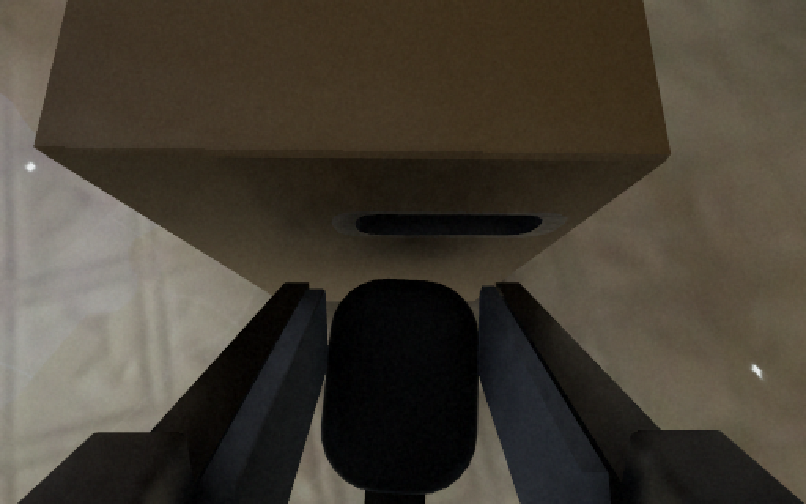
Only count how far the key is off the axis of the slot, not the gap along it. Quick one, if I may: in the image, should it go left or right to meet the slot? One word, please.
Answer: right
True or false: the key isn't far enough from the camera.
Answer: False
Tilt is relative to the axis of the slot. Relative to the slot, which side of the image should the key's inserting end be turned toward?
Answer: Left
